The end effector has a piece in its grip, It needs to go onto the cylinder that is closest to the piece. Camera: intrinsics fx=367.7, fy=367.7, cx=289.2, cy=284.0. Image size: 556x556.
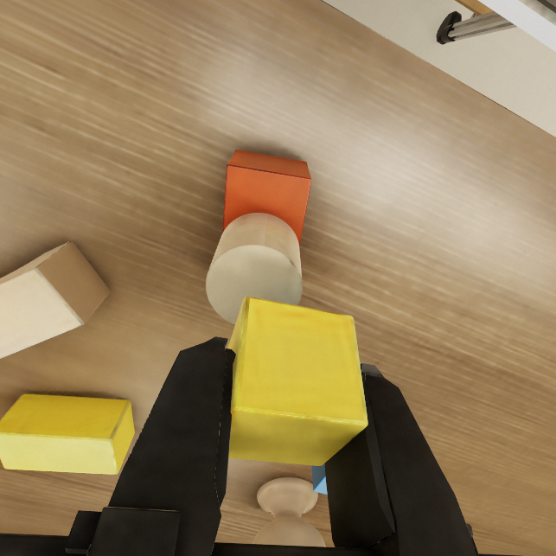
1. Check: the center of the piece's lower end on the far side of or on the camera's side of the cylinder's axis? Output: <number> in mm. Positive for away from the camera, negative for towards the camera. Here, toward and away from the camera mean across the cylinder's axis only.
6.3

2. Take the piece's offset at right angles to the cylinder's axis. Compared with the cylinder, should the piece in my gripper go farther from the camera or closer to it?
It should go closer to the camera.

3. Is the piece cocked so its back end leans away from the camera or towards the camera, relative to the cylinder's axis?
Away

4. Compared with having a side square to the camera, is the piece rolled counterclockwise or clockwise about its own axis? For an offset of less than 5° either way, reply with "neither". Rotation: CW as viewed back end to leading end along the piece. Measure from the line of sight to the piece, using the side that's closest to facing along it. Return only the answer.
Clockwise

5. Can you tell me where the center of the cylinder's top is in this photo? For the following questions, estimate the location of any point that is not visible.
[254, 290]

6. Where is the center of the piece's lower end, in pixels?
[285, 336]

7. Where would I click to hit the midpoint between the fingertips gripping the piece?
[283, 372]

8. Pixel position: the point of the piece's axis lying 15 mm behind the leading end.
[285, 385]

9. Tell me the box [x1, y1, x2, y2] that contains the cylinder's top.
[205, 245, 302, 329]

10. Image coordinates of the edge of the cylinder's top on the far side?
[253, 329]

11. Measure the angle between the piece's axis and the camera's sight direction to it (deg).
55.5

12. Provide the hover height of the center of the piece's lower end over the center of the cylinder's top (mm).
14.3

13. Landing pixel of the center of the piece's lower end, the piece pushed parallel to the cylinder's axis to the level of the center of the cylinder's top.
[285, 308]

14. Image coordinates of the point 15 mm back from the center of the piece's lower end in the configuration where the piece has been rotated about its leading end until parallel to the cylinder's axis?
[286, 373]
